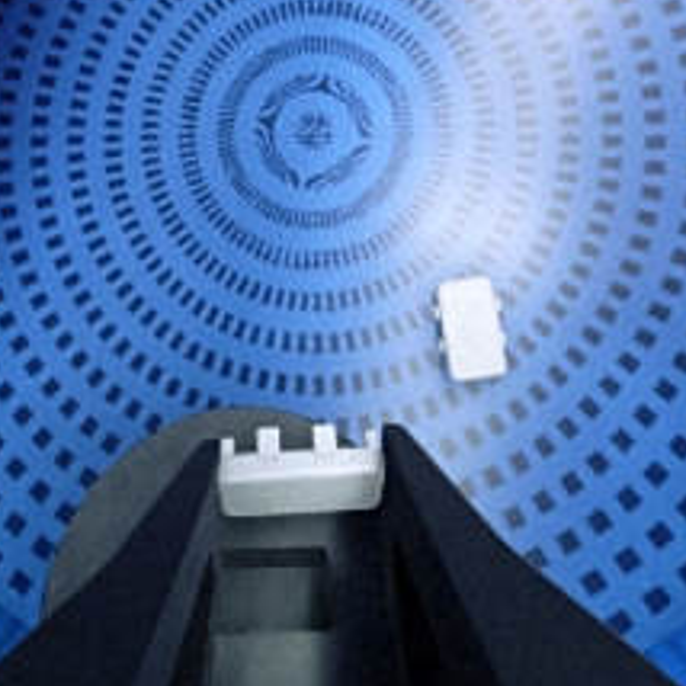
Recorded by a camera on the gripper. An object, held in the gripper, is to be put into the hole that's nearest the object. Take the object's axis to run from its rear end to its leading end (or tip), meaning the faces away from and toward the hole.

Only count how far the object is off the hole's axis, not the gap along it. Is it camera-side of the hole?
No.
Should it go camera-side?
Yes.
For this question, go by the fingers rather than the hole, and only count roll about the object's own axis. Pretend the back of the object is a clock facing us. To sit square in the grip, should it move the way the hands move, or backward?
It should move the way the hands move, 4°.
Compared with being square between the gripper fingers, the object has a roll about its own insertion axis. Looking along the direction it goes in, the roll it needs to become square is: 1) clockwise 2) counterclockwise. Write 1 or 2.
1
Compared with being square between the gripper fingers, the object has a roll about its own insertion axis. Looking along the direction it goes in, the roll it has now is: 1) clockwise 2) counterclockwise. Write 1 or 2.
2
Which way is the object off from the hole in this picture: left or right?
right
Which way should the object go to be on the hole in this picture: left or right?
left
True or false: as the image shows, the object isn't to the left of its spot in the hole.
True
